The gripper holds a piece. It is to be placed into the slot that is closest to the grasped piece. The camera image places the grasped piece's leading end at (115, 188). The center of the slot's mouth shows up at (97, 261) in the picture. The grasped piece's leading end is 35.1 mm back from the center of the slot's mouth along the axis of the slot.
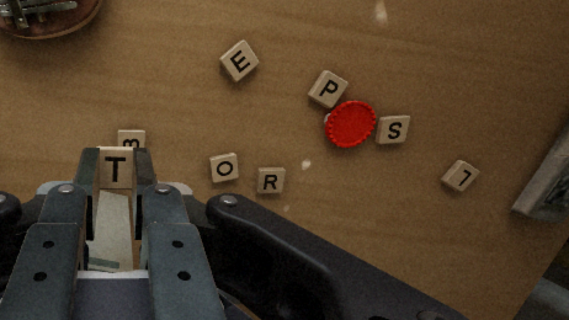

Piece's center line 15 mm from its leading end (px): (116, 156)
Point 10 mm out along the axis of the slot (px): (102, 243)
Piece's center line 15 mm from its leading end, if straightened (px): (123, 157)
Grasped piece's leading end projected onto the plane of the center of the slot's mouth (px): (99, 254)
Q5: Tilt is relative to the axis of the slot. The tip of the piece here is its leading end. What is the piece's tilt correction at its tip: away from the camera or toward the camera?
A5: The tip needs 3.2° away from the camera.
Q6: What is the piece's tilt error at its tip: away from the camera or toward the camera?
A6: The tip is off by 3.2° toward the camera.
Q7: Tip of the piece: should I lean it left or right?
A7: Left.
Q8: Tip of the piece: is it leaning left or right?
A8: Right.
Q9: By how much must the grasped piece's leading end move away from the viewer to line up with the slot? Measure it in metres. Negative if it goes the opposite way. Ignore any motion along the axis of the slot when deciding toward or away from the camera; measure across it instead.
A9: -0.0063
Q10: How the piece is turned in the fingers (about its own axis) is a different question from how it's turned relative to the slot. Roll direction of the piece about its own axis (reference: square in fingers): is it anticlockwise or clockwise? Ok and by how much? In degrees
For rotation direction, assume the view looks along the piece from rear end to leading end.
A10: Clockwise, 0.1 degrees
